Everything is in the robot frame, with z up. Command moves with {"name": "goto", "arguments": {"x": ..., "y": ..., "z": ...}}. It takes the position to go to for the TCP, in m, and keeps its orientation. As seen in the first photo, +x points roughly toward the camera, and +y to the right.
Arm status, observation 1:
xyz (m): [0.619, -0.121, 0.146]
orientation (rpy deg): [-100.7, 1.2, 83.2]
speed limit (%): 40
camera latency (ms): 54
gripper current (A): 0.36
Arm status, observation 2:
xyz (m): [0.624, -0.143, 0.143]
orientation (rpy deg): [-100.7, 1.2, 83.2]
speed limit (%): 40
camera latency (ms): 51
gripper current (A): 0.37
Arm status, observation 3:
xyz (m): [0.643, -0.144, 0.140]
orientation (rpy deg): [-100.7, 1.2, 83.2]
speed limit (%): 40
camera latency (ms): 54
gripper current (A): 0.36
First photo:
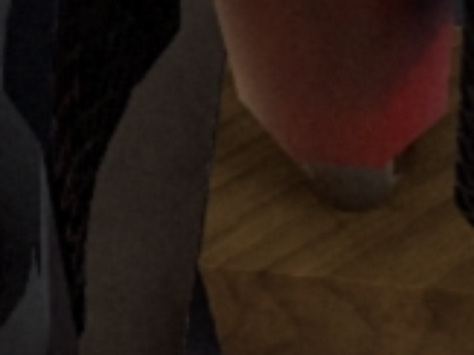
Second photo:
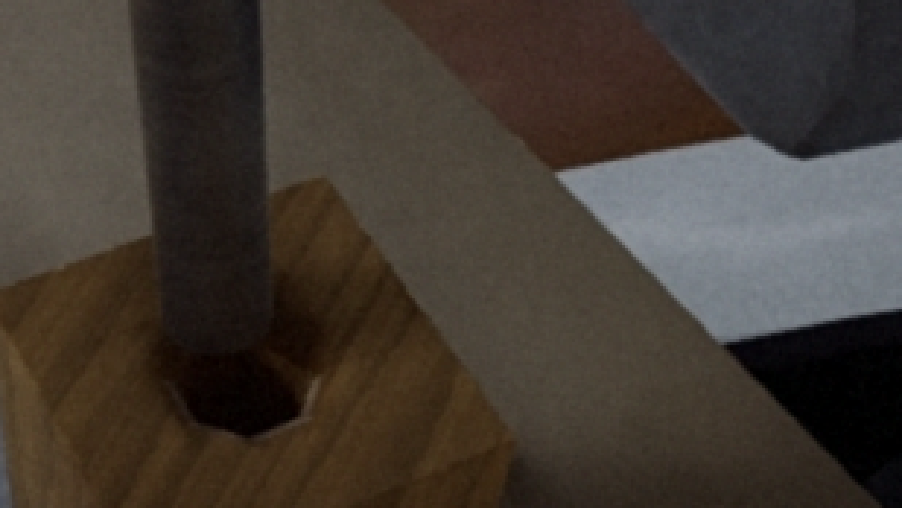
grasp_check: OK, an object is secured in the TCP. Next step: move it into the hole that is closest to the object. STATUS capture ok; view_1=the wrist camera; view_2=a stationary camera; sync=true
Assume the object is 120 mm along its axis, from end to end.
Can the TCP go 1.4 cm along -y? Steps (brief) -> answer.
Now at [0.643, -0.144, 0.140]
Move by [0.000, -0.014, 0.000]
x: 0.643 + 0.000 = 0.643
y: -0.144 - 0.014 = -0.158
z: 0.140 + 0.000 = 0.140
=> {"name": "goto", "arguments": {"x": 0.643, "y": -0.158, "z": 0.140}}
